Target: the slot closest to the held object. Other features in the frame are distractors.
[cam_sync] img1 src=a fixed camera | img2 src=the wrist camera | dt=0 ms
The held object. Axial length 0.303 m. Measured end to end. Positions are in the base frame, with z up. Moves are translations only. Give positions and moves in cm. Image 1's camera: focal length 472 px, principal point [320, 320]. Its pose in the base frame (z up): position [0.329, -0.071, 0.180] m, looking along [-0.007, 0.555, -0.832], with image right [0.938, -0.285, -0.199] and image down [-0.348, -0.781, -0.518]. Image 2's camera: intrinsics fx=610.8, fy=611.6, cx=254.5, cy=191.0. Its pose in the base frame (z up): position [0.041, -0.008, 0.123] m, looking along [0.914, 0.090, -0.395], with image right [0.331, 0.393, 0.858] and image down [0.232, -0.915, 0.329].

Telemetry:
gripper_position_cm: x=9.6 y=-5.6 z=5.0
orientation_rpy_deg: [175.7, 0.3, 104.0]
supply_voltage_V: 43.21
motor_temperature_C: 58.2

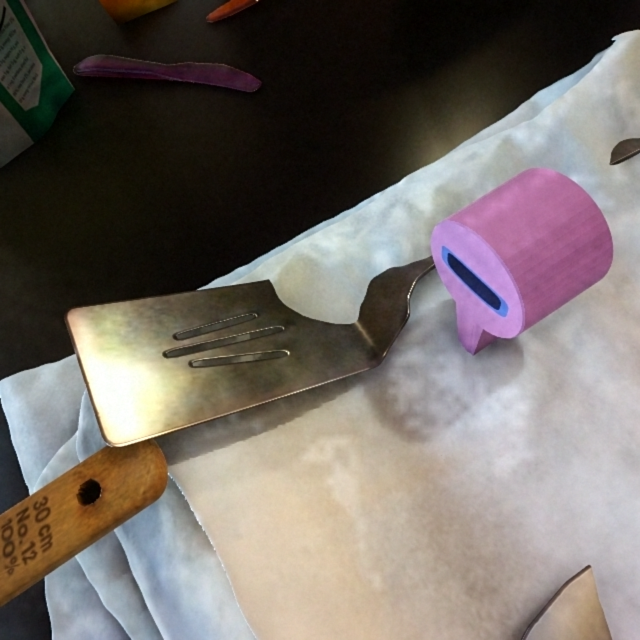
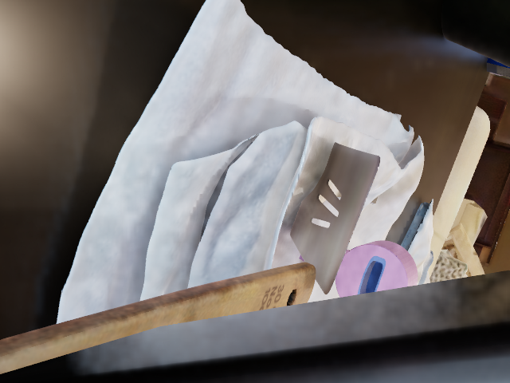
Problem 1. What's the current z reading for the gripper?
5.0
